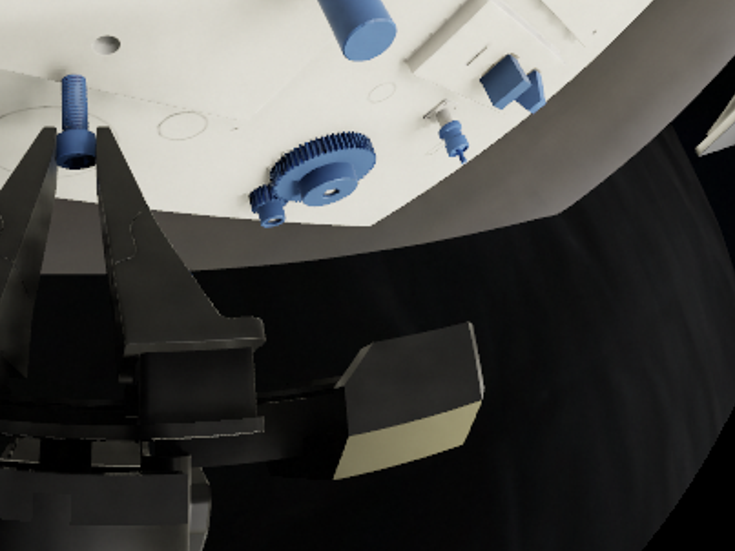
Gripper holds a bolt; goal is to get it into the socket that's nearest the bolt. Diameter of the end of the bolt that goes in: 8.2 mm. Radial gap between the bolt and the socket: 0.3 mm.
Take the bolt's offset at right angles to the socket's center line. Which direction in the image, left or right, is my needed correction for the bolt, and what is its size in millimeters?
Right, 11.3 mm
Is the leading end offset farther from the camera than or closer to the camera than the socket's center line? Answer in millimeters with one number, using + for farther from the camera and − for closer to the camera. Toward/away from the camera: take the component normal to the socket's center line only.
6.8
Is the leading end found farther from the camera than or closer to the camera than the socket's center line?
Farther
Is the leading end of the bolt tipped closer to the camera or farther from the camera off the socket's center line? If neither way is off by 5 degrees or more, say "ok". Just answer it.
Closer
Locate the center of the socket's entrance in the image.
[106, 45]
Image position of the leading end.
[73, 80]
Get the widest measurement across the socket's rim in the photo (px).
28 px
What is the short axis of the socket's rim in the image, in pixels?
19 px
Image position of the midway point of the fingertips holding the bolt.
[81, 132]
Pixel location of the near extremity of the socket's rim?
[105, 35]
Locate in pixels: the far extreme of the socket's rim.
[106, 55]
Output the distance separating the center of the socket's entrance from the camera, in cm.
16.6 cm
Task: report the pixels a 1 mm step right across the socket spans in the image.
3.1
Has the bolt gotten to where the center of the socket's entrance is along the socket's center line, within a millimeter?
No
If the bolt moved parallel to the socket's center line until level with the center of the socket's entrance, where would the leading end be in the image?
[72, 62]
